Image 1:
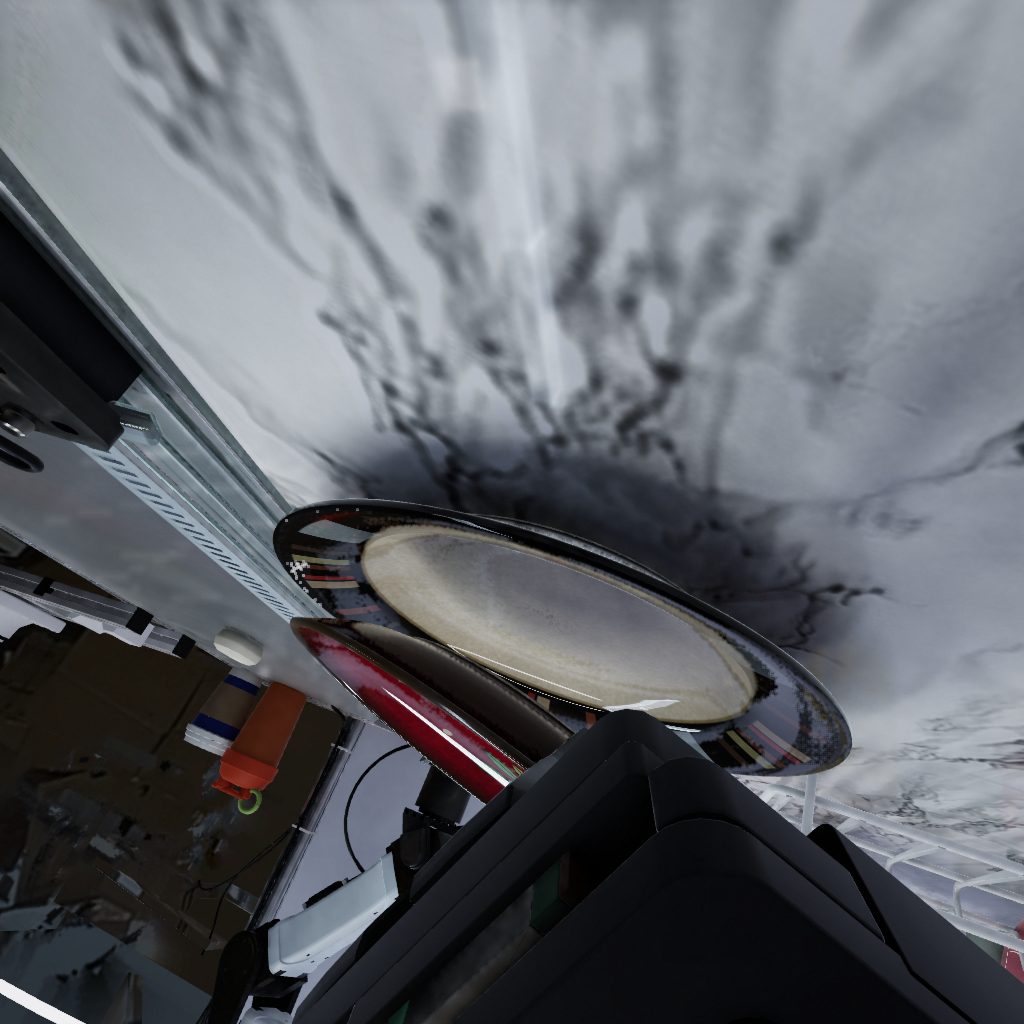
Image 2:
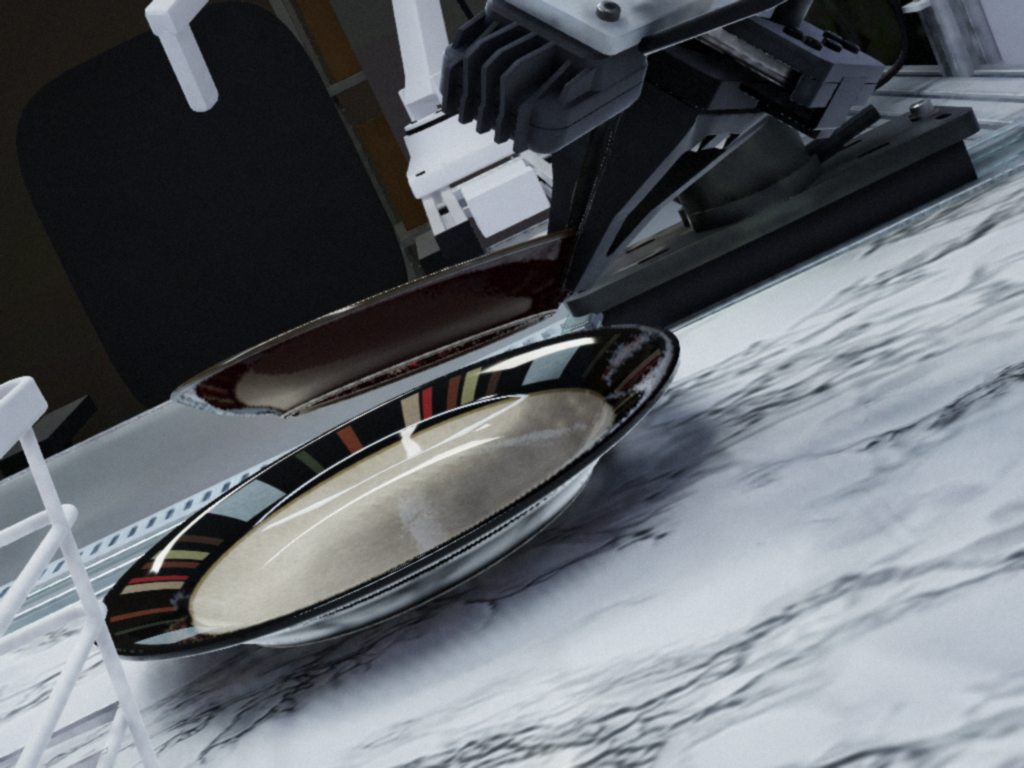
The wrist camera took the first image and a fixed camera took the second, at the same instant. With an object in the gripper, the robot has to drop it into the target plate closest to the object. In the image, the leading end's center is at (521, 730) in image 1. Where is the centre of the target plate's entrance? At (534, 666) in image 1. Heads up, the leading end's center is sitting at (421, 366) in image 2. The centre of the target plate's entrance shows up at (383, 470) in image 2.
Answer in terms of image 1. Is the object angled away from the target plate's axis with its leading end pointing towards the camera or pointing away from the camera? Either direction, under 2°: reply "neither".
neither
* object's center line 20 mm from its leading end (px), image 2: (399, 311)
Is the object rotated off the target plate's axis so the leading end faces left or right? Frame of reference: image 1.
right
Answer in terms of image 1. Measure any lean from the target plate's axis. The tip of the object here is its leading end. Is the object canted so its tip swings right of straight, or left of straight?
Right
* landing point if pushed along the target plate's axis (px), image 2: (458, 442)
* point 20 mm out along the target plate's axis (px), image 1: (517, 715)
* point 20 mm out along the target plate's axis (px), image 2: (358, 420)
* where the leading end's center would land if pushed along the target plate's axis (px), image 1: (549, 649)
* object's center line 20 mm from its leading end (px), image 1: (486, 783)
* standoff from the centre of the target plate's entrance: 29.6 mm
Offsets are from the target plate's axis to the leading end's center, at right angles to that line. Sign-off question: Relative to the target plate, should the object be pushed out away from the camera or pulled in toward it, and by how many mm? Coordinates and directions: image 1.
Out away from the camera, 30.1 mm
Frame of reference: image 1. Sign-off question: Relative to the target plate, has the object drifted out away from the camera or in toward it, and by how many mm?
In toward the camera, 30.1 mm
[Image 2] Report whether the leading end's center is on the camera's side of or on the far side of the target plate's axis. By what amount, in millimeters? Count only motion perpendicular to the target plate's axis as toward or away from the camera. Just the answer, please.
camera's side, 12.3 mm
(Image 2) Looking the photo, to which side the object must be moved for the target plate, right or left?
Left
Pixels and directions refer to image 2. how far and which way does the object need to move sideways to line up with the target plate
27.7 mm left
